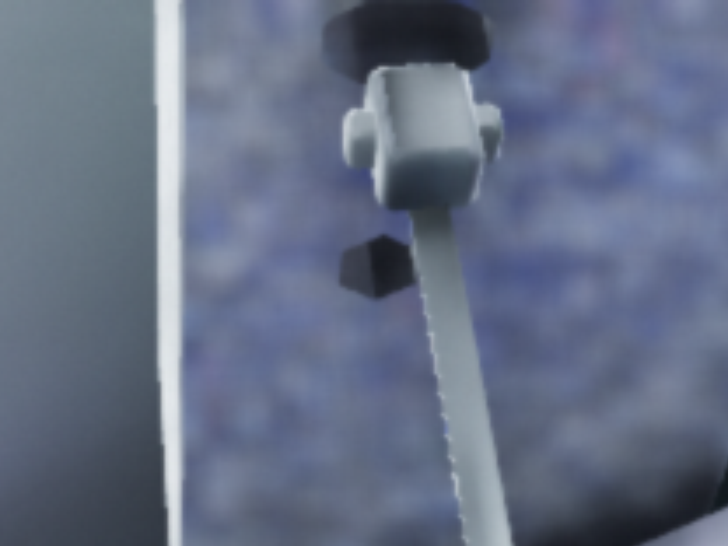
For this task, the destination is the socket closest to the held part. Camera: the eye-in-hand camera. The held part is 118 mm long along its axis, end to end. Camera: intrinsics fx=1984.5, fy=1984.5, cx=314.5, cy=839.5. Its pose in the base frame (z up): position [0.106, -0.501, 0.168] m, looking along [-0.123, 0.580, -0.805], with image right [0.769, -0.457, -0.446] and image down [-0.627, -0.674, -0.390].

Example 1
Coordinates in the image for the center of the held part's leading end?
(413, 85)
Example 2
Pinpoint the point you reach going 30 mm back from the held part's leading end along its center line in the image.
(455, 430)
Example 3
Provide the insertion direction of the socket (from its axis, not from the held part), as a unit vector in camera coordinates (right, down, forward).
[-0.08, -0.88, 0.47]
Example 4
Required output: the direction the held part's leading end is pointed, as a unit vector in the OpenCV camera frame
[-0.07, -0.90, 0.42]
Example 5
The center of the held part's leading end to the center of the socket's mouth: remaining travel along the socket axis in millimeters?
6 mm
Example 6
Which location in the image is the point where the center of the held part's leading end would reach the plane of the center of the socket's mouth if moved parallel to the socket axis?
(405, 28)
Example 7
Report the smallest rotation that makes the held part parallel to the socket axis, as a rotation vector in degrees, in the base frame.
[-2, 1, 2]
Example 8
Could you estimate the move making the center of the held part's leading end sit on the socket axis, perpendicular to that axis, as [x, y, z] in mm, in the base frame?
[-0.5, 0.2, -1.4]
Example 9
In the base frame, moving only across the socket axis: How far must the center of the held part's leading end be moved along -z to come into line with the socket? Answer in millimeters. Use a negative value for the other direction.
1
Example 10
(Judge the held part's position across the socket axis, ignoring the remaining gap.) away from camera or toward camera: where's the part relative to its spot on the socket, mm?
toward camera, 2 mm
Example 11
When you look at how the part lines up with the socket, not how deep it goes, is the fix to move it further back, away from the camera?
Yes
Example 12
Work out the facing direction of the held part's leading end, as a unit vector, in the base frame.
[0.46, 0.89, 0.04]
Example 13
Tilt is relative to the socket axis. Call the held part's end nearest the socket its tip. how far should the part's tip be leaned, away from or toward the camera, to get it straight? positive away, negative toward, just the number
+3°
